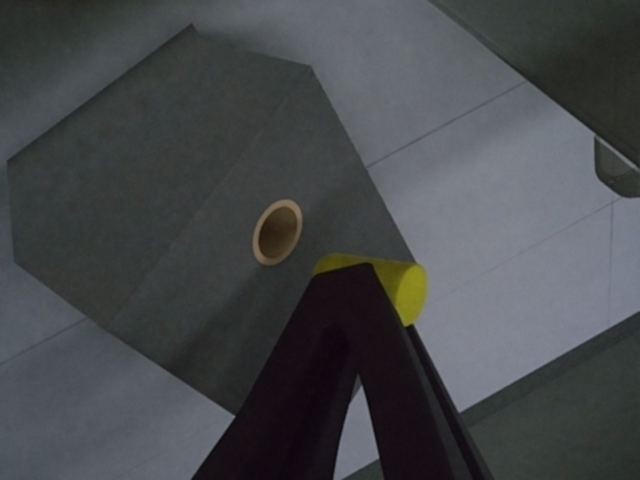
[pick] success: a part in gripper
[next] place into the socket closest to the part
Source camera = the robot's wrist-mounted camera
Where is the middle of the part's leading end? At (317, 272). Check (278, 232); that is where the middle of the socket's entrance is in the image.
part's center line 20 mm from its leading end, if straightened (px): (388, 306)
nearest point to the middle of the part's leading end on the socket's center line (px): (325, 254)
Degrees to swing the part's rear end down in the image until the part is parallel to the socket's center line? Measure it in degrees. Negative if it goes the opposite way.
10
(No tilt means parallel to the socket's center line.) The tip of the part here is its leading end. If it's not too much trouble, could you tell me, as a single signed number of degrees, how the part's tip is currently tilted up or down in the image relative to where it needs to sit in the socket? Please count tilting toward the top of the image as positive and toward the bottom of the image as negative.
-10°
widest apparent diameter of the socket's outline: 55 px
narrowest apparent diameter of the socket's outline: 35 px
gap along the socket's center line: 15.1 mm
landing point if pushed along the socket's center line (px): (271, 250)
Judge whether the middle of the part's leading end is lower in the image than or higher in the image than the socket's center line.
lower
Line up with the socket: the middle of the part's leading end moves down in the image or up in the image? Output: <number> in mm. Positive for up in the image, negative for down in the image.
4.5
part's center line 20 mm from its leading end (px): (393, 291)
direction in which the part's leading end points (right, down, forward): [-0.79, -0.16, 0.58]
